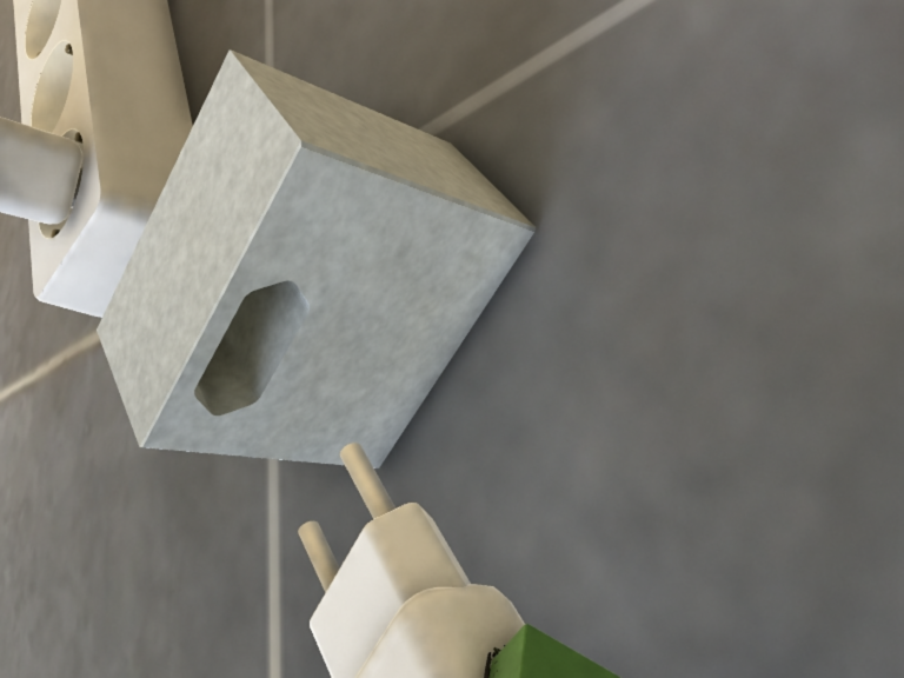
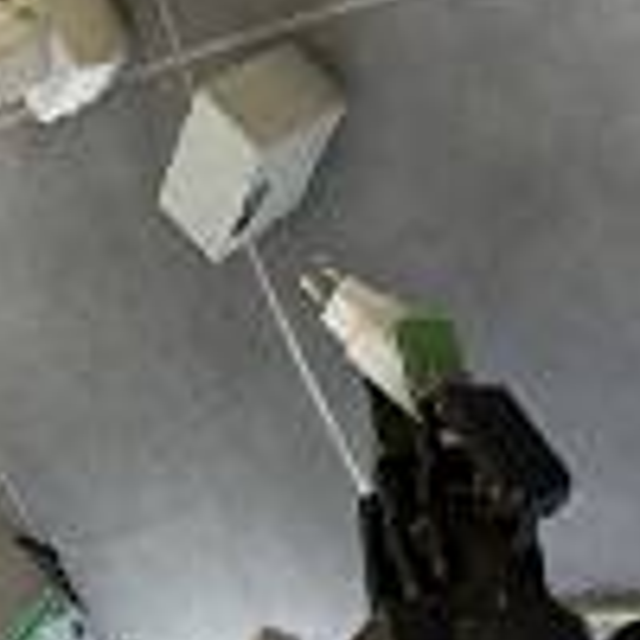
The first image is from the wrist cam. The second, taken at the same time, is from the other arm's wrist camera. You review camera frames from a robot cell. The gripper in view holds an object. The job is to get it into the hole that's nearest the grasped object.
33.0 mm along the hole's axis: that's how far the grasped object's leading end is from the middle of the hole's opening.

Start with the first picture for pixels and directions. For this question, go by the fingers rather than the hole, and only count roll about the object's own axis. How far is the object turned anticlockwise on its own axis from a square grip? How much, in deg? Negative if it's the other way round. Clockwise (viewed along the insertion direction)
+6.0
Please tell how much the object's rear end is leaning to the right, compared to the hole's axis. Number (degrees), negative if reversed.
-1.3
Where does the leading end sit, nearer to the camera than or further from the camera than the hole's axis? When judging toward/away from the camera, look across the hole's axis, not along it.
further
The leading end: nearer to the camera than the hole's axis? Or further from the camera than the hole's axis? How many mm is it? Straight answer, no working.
further, 5.7 mm
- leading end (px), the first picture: (329, 490)
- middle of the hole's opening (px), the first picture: (252, 350)
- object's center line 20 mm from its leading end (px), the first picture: (376, 584)
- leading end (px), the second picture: (307, 266)
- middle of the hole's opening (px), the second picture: (249, 211)
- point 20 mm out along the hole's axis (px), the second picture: (282, 244)
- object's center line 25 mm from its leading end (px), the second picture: (350, 308)
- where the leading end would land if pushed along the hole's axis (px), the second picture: (253, 212)
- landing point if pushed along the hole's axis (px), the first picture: (263, 369)
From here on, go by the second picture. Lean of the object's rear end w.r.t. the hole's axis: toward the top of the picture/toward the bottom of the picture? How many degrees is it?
down, 1.3°
